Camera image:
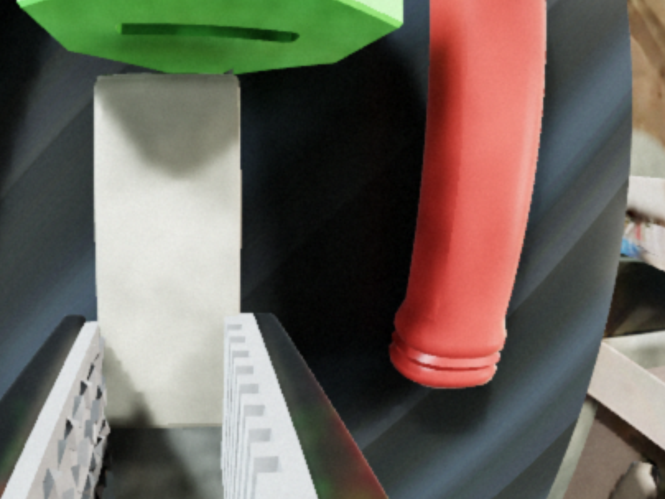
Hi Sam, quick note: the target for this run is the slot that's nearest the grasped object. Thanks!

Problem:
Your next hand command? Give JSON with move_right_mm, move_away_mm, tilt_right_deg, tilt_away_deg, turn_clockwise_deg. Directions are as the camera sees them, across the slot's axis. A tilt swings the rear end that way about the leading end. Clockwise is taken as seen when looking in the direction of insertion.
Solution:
{"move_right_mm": 4.8, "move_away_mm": -6.1, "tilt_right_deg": -1, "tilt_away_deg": 7, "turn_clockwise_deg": -2}

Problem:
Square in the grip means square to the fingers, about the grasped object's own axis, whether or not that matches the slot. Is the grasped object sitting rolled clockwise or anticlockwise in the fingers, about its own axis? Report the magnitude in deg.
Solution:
clockwise, 2 degrees
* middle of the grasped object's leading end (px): (169, 66)
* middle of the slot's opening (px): (207, 31)
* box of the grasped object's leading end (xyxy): [101, 63, 237, 71]
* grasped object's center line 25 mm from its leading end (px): (166, 245)
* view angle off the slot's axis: 75 degrees
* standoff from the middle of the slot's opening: 3.7 mm
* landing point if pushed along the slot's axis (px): (170, 40)
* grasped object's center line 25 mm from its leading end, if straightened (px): (164, 243)
